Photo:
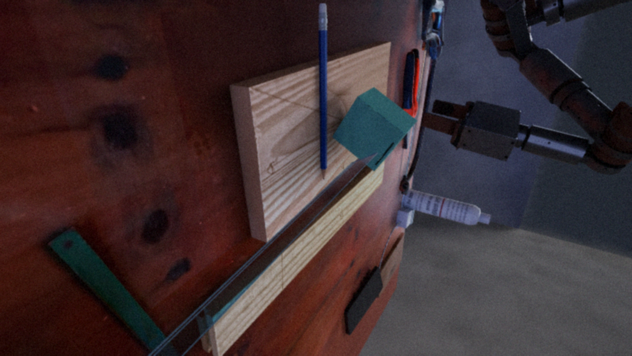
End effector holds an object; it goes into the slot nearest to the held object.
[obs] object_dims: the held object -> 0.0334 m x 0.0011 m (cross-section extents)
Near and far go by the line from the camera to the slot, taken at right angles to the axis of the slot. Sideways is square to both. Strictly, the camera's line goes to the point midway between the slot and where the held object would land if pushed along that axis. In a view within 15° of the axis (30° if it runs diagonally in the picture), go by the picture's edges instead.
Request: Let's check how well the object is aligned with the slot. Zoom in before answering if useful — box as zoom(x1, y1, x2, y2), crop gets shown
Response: zoom(290, 90, 420, 220)
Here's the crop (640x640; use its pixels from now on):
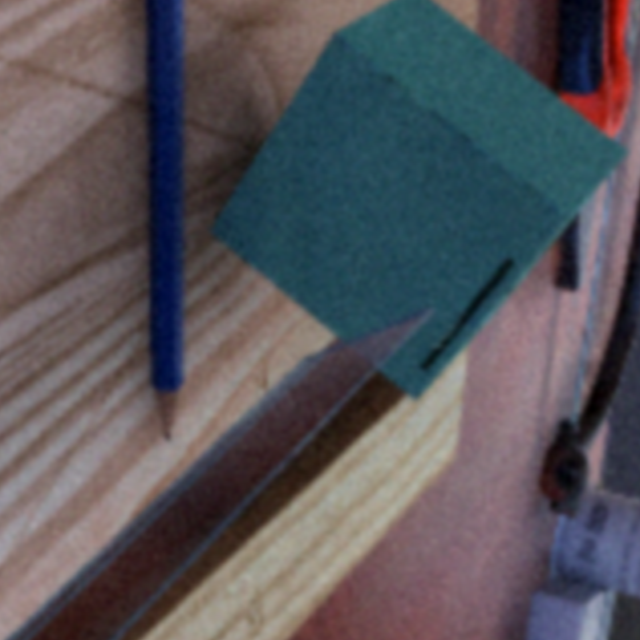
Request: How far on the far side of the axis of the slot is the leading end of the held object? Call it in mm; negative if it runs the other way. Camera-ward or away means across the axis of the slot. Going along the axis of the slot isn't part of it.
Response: 8.8
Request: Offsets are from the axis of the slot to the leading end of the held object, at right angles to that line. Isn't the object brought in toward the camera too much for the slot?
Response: No
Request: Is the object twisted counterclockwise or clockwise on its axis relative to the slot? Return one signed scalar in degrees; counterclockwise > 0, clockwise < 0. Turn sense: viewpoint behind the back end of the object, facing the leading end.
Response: -26
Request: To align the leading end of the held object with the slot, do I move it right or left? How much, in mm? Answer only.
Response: Right, 12.0 mm
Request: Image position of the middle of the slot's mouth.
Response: (465, 316)
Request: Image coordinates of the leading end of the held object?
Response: (367, 334)
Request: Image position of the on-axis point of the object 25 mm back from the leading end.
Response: (318, 383)
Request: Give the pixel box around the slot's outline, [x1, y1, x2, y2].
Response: [419, 256, 515, 372]
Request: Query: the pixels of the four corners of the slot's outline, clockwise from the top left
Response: (508, 256), (515, 262), (425, 372), (419, 366)
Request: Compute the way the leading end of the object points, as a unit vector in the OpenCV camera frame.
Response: [0.50, -0.43, 0.75]
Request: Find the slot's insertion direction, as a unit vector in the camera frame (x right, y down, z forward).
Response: [0.50, -0.42, 0.75]
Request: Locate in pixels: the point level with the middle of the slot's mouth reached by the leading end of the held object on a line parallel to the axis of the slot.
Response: (400, 303)
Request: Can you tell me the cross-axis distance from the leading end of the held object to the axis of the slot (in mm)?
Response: 14.9 mm
